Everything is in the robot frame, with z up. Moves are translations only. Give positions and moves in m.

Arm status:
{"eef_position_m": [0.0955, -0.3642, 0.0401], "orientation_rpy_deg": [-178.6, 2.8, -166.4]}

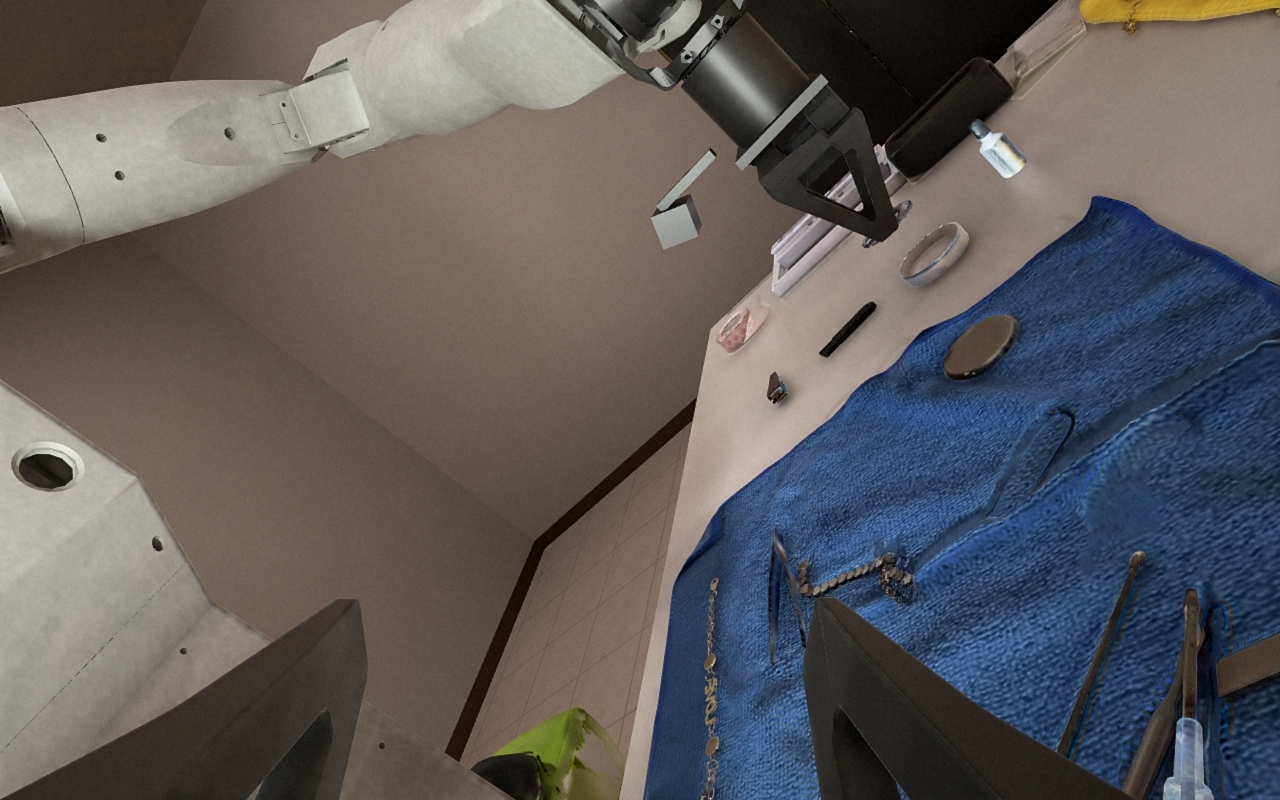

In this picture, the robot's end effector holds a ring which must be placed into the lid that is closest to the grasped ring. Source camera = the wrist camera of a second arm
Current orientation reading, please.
[-178.6, 2.8, -166.4]
